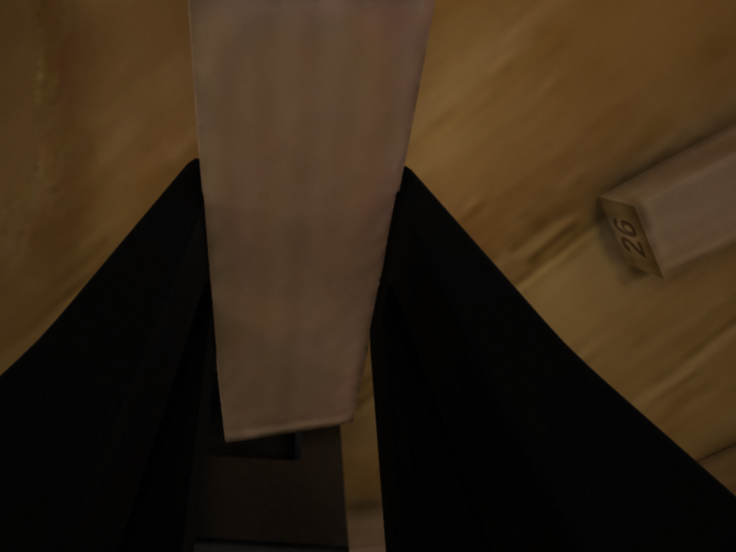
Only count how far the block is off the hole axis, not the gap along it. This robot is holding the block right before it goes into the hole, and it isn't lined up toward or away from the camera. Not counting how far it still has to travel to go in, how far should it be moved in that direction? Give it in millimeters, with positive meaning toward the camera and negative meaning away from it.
-5 mm
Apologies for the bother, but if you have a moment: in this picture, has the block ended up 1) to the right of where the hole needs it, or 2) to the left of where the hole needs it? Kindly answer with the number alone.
1
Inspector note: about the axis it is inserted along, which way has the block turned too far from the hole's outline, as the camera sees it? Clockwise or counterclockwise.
counterclockwise
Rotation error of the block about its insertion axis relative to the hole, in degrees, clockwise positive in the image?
-11
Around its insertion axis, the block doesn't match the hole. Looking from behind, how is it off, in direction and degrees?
Counter-clockwise by 11°
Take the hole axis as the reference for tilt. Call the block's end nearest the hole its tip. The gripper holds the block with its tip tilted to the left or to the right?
The tip is tilted to the right.
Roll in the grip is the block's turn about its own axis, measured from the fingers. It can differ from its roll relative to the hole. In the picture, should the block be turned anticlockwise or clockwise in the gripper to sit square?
clockwise
